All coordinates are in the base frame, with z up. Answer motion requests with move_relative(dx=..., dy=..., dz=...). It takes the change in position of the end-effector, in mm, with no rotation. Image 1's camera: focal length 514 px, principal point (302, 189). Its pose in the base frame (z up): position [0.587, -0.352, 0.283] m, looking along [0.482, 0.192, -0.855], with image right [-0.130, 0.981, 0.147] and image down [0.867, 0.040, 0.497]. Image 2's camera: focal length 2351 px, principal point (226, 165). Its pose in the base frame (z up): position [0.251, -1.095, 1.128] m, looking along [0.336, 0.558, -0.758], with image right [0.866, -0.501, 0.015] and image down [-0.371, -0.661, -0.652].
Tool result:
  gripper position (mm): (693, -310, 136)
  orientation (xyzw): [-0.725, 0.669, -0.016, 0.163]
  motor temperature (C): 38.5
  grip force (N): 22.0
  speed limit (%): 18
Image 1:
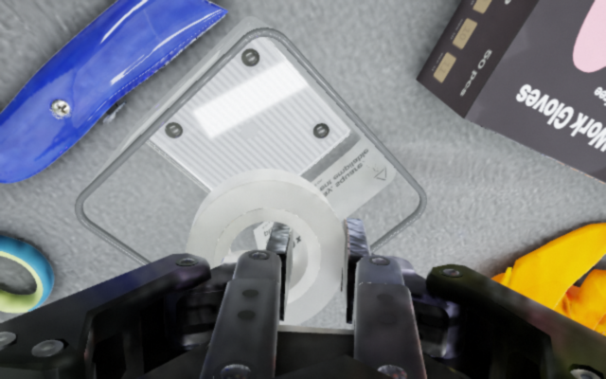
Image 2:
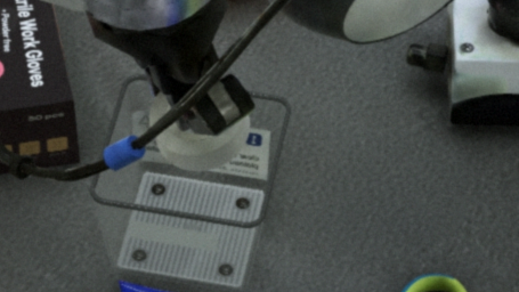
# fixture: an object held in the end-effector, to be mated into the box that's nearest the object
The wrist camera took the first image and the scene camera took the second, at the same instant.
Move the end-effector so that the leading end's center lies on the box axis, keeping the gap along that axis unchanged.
move_relative(dx=-8, dy=-2, dz=0)
